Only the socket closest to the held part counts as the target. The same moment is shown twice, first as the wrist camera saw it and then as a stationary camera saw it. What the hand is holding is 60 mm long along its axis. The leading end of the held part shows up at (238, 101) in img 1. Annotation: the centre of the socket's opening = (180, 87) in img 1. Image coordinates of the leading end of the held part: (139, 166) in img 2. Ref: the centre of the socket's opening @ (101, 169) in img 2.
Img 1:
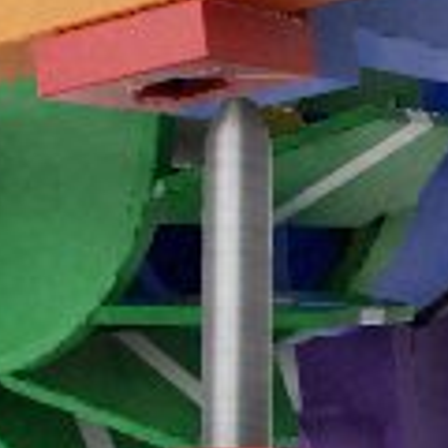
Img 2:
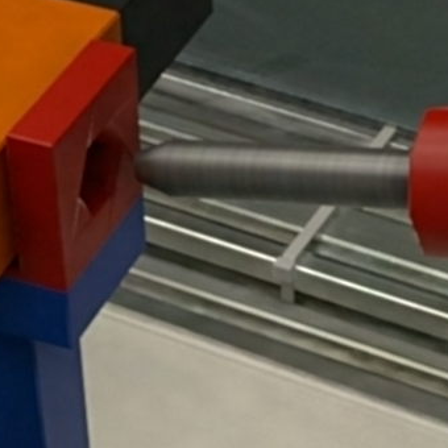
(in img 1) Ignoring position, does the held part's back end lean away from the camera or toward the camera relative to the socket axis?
toward
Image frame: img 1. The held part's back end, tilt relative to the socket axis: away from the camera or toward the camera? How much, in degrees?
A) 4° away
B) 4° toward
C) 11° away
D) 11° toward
D
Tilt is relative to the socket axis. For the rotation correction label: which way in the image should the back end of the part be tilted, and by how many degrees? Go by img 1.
Right, 7°
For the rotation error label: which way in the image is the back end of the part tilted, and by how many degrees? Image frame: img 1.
Left, 7°
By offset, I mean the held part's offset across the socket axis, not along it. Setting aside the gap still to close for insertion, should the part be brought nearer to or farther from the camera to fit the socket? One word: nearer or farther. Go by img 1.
farther
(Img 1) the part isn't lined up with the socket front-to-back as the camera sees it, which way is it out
forward, toward the camera
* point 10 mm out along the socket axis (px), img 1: (194, 200)
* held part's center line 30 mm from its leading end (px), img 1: (236, 438)
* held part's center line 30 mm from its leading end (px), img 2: (414, 180)
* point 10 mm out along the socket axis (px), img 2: (194, 193)
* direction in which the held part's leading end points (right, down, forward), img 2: [-0.95, -0.06, 0.32]
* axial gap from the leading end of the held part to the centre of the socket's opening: 0.19 cm
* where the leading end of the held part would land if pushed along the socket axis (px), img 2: (122, 161)
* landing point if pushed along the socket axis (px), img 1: (236, 79)
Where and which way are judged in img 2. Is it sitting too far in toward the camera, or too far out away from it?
Too far out away from it
